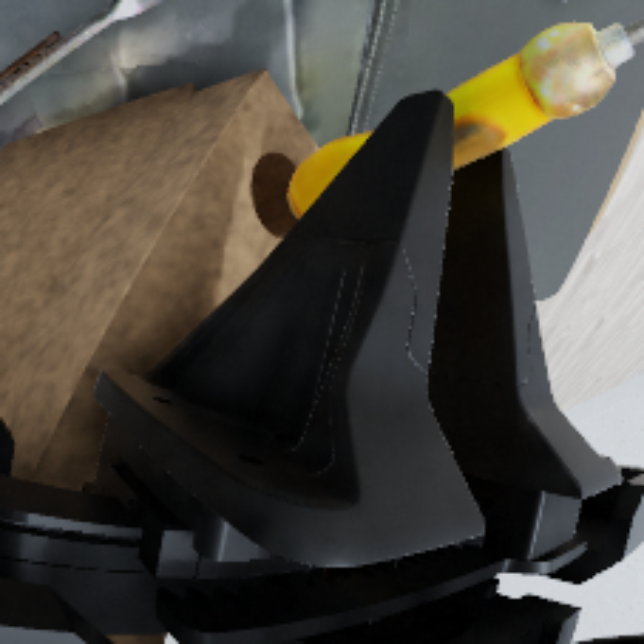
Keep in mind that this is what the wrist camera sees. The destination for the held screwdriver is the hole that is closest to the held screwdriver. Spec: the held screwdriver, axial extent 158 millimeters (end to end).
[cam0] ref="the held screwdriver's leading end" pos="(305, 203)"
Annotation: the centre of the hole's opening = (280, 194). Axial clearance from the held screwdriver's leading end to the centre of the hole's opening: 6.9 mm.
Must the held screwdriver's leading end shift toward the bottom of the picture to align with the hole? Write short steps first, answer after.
Leading end at (305, 203), hole at (280, 194)
Gap along the axis ≈ 6.9 mm
Pushed straight in, it lands at (284, 206)
Its miss has a component of 12.4 px toward the bottom of the picture
Scale that way ≈ 3.82 px/mm
Offset = 12.4 / 3.82 = 3.2 mm
=> No
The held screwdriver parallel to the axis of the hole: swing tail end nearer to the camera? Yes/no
No
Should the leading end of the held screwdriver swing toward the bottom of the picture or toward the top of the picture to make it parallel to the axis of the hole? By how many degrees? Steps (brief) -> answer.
Leading end at (305, 203)
50 mm back along its center line: (469, 122)
If it were straight, that would be at (494, 172)
The difference has a component of 53.0 px toward the top of the picture
At about 4.8 px/mm, that's 53.0 / 4.8 = 11.0 mm
Its tail end leans asin(11.0 / 50) = 13° that way, so its leading end points toward the bottom of the picture
=> 13° up
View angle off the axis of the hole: 51°
